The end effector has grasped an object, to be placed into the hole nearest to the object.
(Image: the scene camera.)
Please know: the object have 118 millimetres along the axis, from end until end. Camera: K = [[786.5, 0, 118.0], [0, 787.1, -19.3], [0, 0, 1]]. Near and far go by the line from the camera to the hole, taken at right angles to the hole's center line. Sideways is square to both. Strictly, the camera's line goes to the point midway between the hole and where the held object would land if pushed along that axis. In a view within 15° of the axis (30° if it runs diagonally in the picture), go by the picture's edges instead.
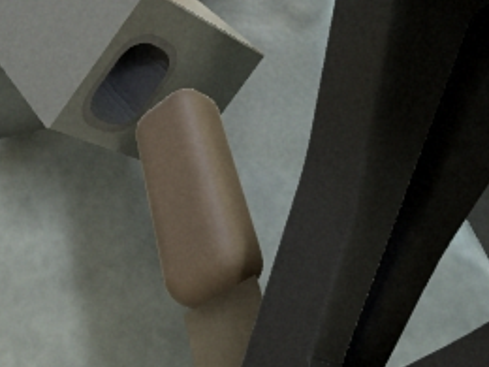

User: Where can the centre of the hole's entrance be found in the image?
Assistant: (130, 84)

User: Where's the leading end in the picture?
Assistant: (173, 106)

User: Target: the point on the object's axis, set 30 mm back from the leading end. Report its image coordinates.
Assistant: (214, 276)

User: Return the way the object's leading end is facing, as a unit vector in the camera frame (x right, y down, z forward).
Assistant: [-0.14, -0.65, 0.75]

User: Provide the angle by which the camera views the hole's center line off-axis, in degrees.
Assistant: 48.1°

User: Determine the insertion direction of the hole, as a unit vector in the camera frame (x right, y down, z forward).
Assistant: [-0.50, -0.45, 0.74]

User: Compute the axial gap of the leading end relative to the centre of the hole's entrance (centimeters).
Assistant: 0.84 cm

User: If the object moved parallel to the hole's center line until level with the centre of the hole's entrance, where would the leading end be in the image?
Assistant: (146, 79)

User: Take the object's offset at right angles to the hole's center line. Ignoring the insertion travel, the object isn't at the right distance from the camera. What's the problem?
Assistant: It's too far from the camera.

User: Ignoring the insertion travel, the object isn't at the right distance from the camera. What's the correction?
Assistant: Bring it closer to the camera.

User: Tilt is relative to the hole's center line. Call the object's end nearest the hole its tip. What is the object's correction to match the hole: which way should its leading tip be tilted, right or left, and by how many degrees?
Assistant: Left, 23.8 degrees

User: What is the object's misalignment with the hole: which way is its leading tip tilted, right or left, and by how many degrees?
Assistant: Right, 23.8 degrees

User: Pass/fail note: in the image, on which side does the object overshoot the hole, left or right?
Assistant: Right

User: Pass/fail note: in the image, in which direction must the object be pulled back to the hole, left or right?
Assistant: Left
